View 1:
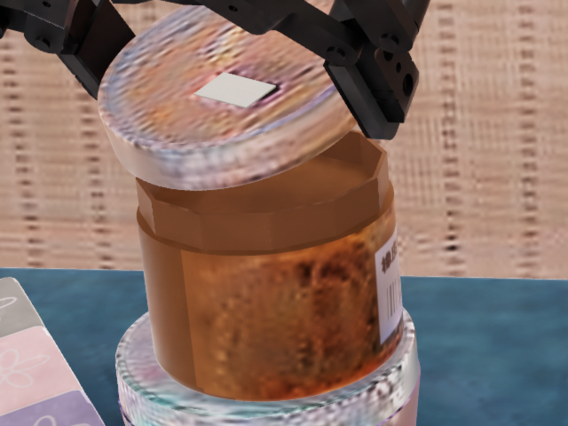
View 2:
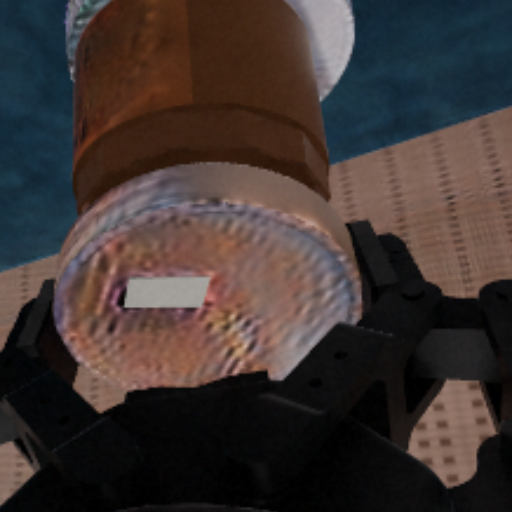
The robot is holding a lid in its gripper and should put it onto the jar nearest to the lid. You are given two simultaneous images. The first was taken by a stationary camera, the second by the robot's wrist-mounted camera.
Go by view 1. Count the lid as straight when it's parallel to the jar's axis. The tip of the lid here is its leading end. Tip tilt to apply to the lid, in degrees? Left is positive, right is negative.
+11.8°
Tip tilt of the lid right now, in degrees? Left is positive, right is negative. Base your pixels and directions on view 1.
-11.8°
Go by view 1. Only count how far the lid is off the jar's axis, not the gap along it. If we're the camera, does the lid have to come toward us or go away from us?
away from us
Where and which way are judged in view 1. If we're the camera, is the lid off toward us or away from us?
toward us
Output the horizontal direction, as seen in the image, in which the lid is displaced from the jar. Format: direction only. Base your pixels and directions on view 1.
left
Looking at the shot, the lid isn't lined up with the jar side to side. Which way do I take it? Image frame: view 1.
Right
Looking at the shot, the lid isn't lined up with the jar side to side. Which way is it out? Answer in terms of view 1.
Left
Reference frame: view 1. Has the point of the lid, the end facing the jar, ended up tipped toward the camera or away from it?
Away from it
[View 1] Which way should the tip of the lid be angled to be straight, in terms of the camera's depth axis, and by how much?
Toward the camera, 14.1°
